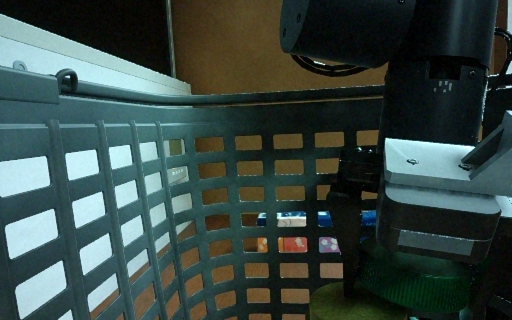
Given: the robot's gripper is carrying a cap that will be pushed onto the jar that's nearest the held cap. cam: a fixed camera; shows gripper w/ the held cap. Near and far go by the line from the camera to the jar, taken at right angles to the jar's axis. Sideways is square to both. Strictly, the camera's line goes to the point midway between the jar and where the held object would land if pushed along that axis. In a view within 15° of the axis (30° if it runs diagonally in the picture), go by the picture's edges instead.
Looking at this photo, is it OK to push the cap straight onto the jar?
Not yet. Swing the cap's top 8 degrees to the left, pivoting on its lower end. Shift the cap 31.2 mm to the left and 16.1 mm toward the viewer. Then slide it straight on.
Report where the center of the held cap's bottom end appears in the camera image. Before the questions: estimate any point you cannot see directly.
(408, 283)
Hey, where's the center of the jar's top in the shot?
(356, 302)
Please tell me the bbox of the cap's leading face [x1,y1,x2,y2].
[355, 261, 467, 313]
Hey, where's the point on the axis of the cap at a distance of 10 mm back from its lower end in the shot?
(410, 268)
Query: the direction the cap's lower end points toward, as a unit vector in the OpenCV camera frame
[-0.09, 0.99, 0.12]
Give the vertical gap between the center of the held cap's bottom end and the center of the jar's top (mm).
8.4 mm
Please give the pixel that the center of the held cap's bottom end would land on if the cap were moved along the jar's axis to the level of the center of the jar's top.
(408, 296)
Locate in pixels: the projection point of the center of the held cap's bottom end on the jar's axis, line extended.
(355, 289)
